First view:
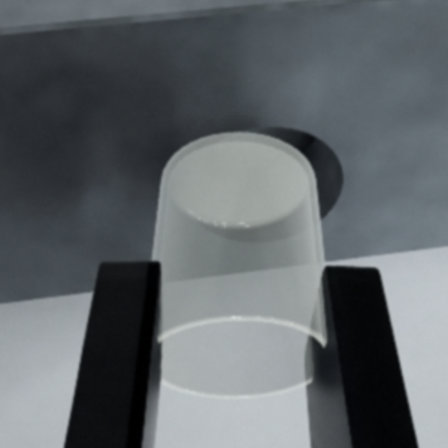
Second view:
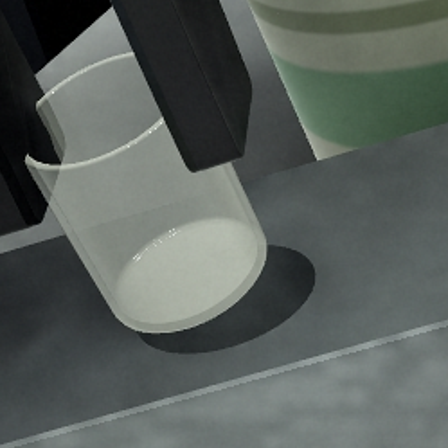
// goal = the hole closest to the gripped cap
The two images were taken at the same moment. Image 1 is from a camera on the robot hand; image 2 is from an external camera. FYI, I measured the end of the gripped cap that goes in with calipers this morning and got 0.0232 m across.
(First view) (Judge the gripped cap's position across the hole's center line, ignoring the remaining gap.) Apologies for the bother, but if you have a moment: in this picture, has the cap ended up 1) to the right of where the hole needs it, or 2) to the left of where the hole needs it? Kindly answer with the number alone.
2
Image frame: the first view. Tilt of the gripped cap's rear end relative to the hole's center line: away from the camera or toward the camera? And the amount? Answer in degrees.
away, 7°
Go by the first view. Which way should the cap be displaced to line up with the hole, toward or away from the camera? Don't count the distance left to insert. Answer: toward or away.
away
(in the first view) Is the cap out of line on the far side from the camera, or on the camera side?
On the camera side, 4.5 mm.
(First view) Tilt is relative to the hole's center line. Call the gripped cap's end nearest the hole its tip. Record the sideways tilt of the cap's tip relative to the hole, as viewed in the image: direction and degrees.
Right, 6°
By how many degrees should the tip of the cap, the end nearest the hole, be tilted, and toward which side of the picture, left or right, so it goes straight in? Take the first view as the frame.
6° to the left
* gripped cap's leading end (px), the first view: [239, 180]
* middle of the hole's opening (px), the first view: [265, 189]
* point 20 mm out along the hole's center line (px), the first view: [282, 291]
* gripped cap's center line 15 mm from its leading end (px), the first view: [239, 266]
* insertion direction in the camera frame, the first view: [-0.15, -0.69, 0.70]
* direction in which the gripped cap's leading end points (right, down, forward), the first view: [-0.05, -0.79, 0.61]
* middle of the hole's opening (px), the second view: [224, 297]
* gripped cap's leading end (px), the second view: [190, 276]
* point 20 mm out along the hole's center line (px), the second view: [178, 167]
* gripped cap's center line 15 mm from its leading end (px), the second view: [145, 192]
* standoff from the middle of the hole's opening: 0.0020 m
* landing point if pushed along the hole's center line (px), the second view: [194, 288]
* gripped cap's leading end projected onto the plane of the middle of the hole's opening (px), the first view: [238, 171]
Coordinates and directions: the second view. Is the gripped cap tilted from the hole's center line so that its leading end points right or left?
right
